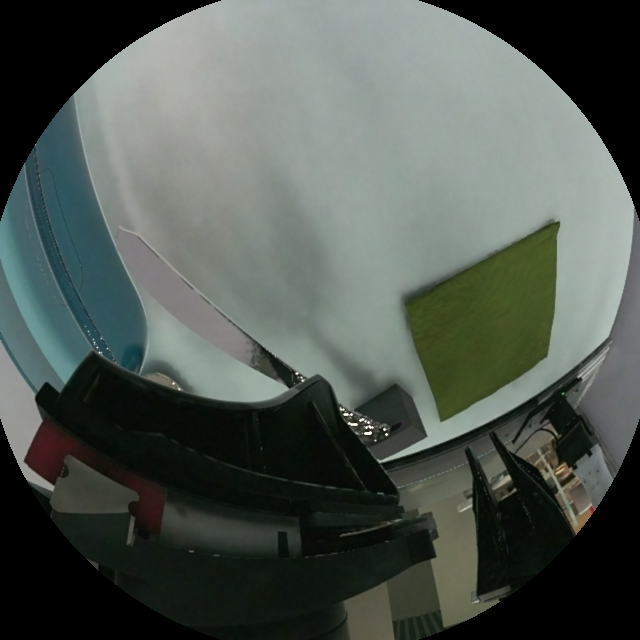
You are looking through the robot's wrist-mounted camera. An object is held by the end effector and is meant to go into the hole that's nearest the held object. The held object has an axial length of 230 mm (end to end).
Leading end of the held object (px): (384, 437)
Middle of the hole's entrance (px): (389, 430)
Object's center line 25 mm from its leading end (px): (369, 429)
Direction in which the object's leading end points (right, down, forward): [0.66, 0.61, 0.44]
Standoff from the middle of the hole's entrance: 0.8 mm
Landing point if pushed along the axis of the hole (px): (384, 438)
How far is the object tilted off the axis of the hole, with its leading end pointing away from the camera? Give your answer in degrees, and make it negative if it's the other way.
+4.1
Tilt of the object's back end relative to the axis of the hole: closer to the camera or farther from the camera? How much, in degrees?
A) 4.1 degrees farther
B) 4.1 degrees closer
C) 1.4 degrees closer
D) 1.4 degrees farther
B
